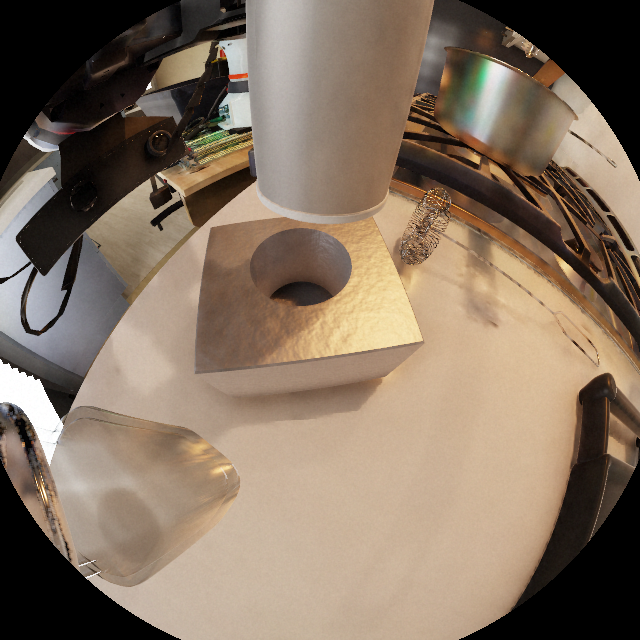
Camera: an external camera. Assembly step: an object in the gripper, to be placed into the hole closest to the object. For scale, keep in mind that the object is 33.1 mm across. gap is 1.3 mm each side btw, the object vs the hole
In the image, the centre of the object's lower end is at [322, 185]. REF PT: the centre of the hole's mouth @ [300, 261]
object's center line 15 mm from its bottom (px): [326, 130]
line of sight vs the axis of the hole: 41 degrees
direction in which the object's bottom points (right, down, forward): [-0.05, 0.47, 0.88]
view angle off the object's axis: 60 degrees
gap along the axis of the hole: 30.8 mm
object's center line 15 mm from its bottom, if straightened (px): [327, 130]
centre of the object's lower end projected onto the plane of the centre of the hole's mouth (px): [316, 263]
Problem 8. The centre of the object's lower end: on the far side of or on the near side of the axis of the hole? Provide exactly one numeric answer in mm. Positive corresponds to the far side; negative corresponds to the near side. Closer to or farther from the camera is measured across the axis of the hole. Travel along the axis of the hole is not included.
-0.5
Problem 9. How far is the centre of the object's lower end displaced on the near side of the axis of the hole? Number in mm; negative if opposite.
0.5
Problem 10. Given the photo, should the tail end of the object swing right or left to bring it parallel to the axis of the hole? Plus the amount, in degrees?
0 degrees
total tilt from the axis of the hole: 1 degree
